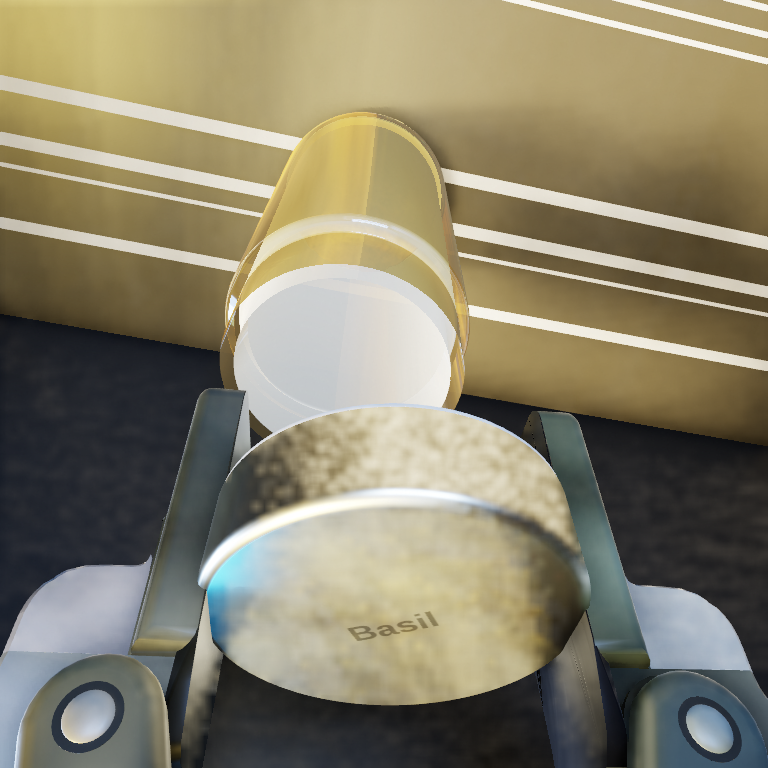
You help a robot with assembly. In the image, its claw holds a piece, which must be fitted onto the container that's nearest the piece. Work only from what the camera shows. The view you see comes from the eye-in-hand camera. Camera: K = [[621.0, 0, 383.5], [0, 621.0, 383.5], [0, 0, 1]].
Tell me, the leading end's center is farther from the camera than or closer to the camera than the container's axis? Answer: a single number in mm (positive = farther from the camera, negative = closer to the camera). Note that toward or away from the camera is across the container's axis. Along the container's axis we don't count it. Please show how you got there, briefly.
Leading end at (391, 529), container at (347, 338)
Gap along the axis ≈ 38.8 mm
Pushed straight on, it lands at (392, 360)
Its miss has a component of 19.5 px farther from the camera
Scale that way ≈ 4.74 px/mm
Offset = 19.5 / 4.74 = 4.1 mm
So: 4.1

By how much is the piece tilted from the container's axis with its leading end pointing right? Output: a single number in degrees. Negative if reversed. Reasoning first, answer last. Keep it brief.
Leading end at (391, 529)
10 mm back along its center line: (392, 599)
If it were straight, that would be at (390, 596)
The difference has a component of 2.0 px right
At about 8.59 px/mm, that's 2.0 / 8.59 = 0.2 mm
Its back end leans asin(0.2 / 10) = 1° that way, so its leading end points left
So: -1

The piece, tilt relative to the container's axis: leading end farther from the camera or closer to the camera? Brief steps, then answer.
Leading end at (391, 529)
10 mm back along its center line: (392, 599)
If it were straight, that would be at (390, 596)
The difference has a component of 3.6 px farther from the camera
At about 5.23 px/mm, that's 3.6 / 5.23 = 0.7 mm
Its back end leans asin(0.7 / 10) = 4° that way, so its leading end points closer to the camera
So: Closer
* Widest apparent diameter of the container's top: 241 px
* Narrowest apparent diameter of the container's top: 204 px
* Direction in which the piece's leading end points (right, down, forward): [0.00, -0.64, 0.76]
